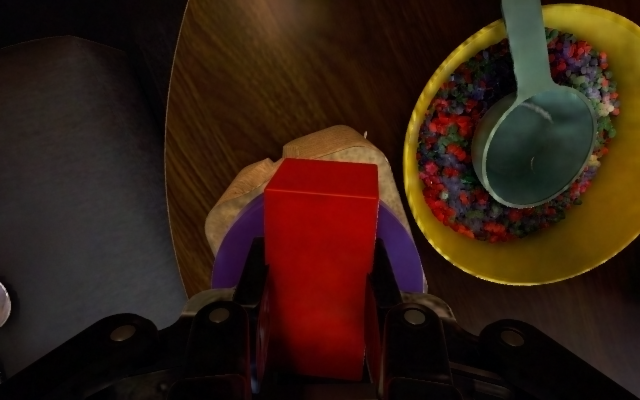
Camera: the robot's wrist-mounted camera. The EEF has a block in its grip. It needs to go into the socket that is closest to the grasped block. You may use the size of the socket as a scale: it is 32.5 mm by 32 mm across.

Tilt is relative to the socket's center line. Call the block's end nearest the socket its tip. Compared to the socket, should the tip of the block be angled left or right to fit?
Right.
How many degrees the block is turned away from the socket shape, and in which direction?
8° clockwise
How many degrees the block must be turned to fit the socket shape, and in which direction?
8° counterclockwise
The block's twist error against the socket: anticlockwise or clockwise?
The twist error is clockwise.
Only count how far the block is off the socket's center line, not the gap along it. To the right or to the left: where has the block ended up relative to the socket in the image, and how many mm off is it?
To the left, 2.0 mm
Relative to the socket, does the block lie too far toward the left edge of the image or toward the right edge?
It lies too far toward the left edge.
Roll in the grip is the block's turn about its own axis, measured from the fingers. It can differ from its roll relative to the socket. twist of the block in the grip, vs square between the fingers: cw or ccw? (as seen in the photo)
cw
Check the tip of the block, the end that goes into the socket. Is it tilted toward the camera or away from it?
Away from it
